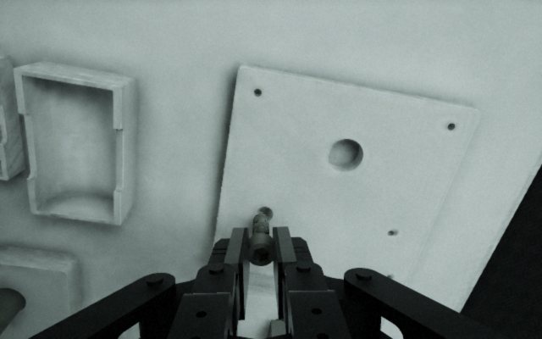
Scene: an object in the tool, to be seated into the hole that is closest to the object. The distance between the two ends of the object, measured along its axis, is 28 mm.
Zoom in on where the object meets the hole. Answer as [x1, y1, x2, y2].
[220, 180, 320, 280]
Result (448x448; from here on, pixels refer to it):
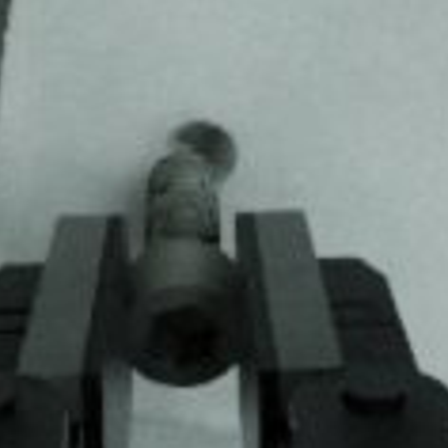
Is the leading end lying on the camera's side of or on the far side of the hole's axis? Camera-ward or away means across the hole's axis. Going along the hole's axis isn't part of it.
Far side
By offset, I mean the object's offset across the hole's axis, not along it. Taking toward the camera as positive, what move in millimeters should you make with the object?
1.8 mm
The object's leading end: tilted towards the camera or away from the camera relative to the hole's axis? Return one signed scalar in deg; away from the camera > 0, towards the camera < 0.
1
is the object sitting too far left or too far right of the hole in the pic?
too far left
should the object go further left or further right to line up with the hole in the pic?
further right
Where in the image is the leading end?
(182,182)
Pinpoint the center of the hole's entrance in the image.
(198,156)
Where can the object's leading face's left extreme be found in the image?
(147,182)
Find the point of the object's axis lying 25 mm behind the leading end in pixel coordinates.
(183,319)
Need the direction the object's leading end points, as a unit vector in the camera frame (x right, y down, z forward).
[-0.03, -0.40, 0.92]
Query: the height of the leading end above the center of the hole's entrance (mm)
2.6 mm
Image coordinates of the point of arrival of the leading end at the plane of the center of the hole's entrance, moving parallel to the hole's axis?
(182,169)
